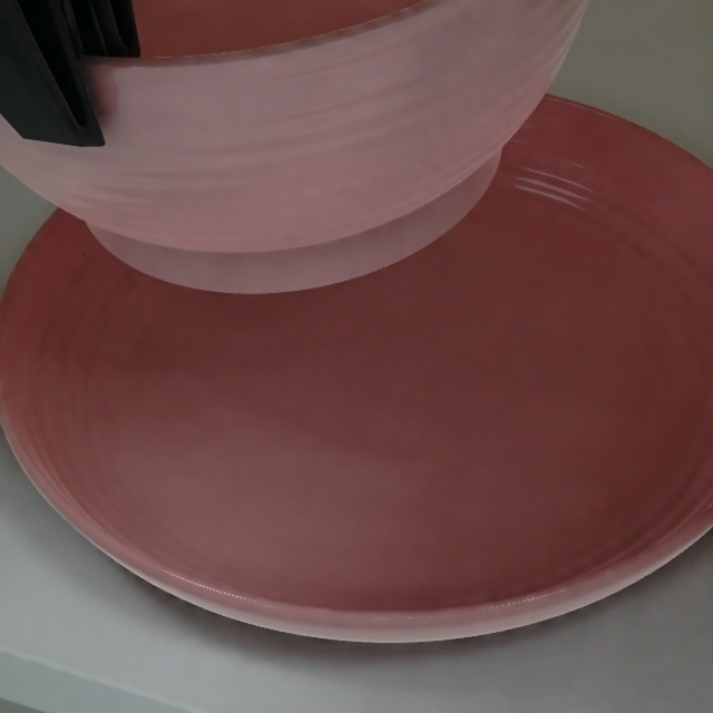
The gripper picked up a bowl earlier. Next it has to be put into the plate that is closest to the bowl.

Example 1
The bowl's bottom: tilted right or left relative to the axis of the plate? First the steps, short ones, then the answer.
Bottom at [289, 157]
30 mm back along its center line: [268, 40]
If it were straight, that would be at [280, 40]
The difference has a component of 12.5 px left
At about 4.89 px/mm, that's 12.5 / 4.89 = 2.6 mm
Its back end leans asin(2.6 / 30) = 5° that way, so its bottom points right
Final answer: right
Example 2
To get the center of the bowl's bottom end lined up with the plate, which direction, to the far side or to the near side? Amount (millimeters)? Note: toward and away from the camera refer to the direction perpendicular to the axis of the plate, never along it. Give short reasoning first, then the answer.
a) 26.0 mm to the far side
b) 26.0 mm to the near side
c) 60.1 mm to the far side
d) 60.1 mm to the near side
Bottom at [289, 157], plate at [396, 312]
Gap along the axis ≈ 22.7 mm
Pushed straight in, it lands at [295, 240]
Its miss has a component of 77.1 px to the far side
Scale that way ≈ 2.97 px/mm
Offset = 77.1 / 2.97 = 26.0 mm
Final answer: b
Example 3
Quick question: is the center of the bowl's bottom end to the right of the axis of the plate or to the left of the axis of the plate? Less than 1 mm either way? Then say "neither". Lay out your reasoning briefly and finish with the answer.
Bottom at [289, 157], plate at [396, 312]
Gap along the axis ≈ 22.7 mm
Pushed straight in, it lands at [295, 240]
Its miss has a component of 97.1 px left
Scale that way ≈ 4.63 px/mm
Offset = 97.1 / 4.63 = 21.0 mm
Final answer: left
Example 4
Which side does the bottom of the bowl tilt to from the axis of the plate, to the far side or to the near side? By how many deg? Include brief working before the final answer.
If it were straight, the bowl would be seen about 53° from end-on
It's seen about 54° from end-on
Its back end leans 54 - 53 = 1° to the far side, so its bottom points to the near side
Final answer: near side, 1°
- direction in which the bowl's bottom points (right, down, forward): [0.12, 0.74, 0.66]
